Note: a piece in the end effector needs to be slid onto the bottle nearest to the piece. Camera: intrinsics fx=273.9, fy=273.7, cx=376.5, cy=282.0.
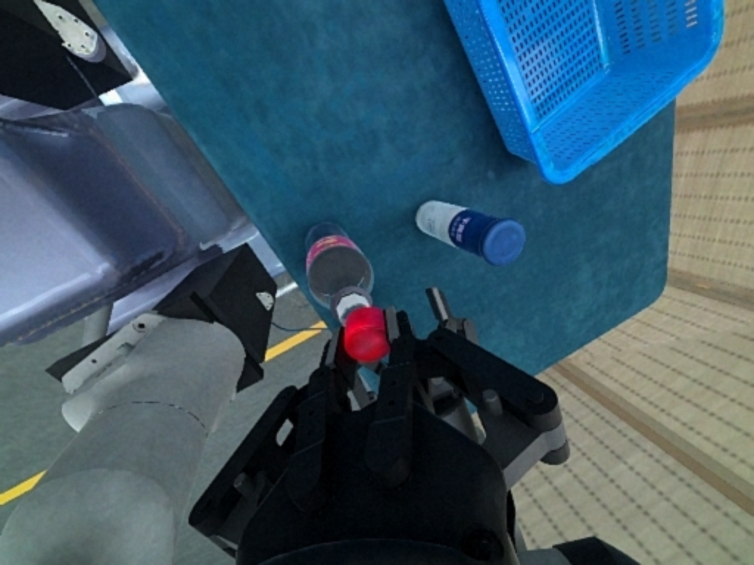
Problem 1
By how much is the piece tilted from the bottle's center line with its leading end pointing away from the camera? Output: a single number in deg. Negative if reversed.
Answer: -5
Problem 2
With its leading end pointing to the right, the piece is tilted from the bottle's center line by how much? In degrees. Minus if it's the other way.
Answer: 13
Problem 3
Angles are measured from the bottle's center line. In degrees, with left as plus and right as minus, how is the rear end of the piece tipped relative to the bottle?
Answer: +13°
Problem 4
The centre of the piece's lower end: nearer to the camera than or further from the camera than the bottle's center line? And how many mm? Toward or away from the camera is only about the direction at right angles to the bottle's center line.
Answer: nearer, 0.4 mm
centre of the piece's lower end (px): (367, 325)
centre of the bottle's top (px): (356, 318)
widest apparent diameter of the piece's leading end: 45 px
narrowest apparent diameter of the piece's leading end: 35 px
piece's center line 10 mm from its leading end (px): (368, 335)
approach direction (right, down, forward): [-0.26, -0.37, 0.89]
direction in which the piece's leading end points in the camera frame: [-0.07, -0.51, 0.86]
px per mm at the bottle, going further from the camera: 1.2
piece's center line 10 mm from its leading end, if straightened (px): (371, 333)
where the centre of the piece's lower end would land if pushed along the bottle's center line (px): (363, 315)
